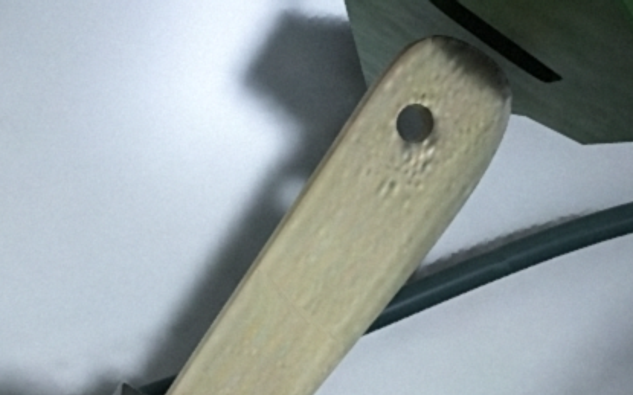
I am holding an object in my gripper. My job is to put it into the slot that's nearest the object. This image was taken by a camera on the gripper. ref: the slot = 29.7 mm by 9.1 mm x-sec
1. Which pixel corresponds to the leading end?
x=479, y=53
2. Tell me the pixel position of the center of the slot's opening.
x=489, y=36
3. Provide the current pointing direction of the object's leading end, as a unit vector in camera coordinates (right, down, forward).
[0.55, -0.82, -0.13]
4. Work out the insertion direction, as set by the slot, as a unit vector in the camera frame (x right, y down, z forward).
[0.55, -0.82, -0.14]
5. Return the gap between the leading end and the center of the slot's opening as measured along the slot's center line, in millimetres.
2.2 mm
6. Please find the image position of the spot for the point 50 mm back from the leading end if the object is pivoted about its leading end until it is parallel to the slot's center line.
x=327, y=270
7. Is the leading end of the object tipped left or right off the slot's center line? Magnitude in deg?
0 deg
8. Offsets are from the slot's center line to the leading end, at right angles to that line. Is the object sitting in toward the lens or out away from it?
out
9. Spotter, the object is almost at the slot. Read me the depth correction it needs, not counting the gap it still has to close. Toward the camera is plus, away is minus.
+4.4 mm
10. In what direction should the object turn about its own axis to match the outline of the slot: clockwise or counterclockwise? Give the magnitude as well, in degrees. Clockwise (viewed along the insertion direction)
counterclockwise, 5 deg
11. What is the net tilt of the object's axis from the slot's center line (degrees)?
1 deg
